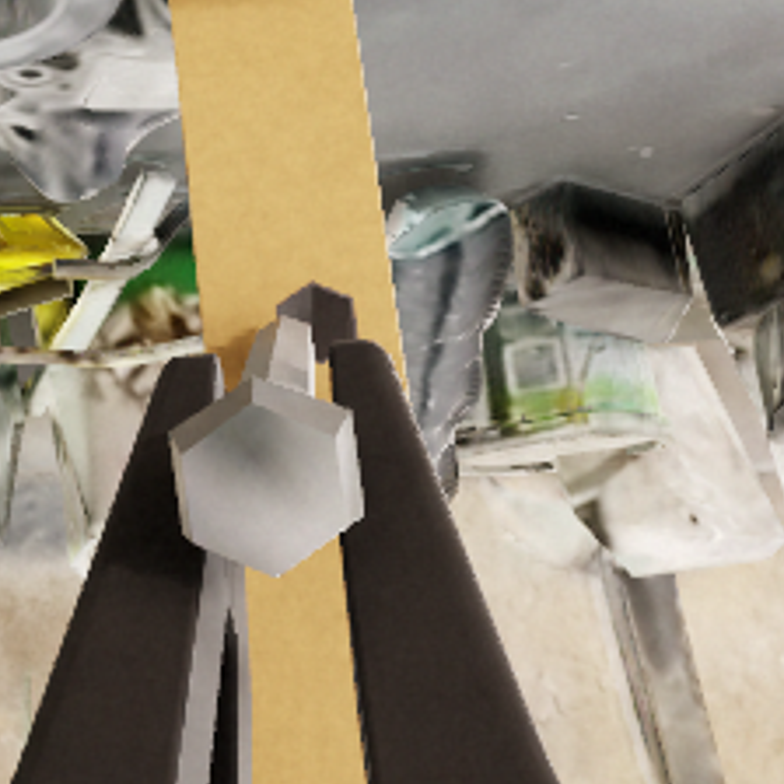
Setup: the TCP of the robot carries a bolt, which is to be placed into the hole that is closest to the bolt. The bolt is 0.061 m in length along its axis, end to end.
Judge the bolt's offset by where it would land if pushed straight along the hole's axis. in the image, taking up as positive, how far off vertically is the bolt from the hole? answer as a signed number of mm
-2.2 mm
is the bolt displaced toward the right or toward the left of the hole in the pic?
toward the left
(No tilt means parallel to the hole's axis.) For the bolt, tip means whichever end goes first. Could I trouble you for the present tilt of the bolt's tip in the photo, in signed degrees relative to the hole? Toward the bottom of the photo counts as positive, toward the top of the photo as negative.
-20°
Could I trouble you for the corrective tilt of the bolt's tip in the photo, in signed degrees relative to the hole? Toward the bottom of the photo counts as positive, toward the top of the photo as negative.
+20°
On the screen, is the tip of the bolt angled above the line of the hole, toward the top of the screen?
Yes
